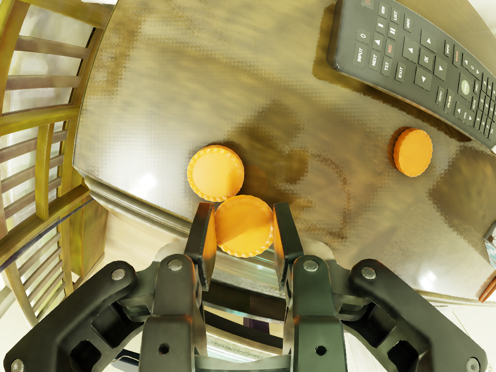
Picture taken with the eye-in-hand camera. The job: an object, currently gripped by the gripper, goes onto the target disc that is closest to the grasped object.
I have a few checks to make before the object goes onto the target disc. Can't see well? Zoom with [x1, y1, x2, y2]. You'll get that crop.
[130, 110, 340, 320]
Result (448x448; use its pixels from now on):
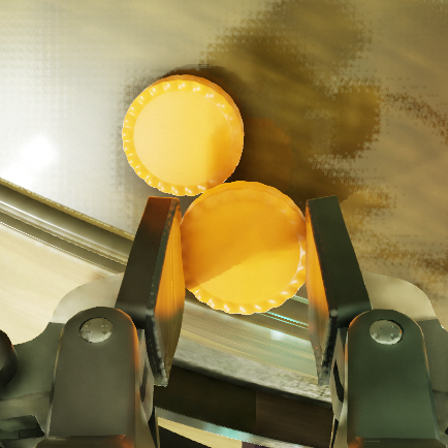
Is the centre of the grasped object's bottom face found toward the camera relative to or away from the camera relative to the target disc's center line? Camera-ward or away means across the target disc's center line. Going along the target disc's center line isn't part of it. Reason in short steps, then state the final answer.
Leading end at (243, 243), target disc at (181, 140)
Gap along the axis ≈ 16.7 mm
Pushed straight on, it lands at (245, 211)
Its miss has a component of 56.9 px away from the camera
Scale that way ≈ 3.48 px/mm
Offset = 56.9 / 3.48 = 16.4 mm
Final answer: away
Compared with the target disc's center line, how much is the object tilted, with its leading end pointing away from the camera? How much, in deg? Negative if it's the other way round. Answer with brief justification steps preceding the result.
Leading end at (243, 243)
10 mm back along its center line: (242, 262)
If it were straight, that would be at (242, 267)
The difference has a component of 4.9 px toward the camera
At about 3.75 px/mm, that's 4.9 / 3.75 = 1.3 mm
Its rear end leans asin(1.3 / 10) = 7° that way, so its leading end points away from the camera
Final answer: 7
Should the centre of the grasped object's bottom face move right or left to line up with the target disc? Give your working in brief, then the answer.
Leading end at (243, 243), target disc at (181, 140)
Gap along the axis ≈ 16.7 mm
Pushed straight on, it lands at (245, 211)
Its miss has a component of 77.1 px right
Scale that way ≈ 3.8 px/mm
Offset = 77.1 / 3.8 = 20.3 mm
Final answer: left
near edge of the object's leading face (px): (258, 181)
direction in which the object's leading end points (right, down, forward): [0.00, -0.24, 0.97]
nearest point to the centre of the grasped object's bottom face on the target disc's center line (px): (170, 165)
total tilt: 8°
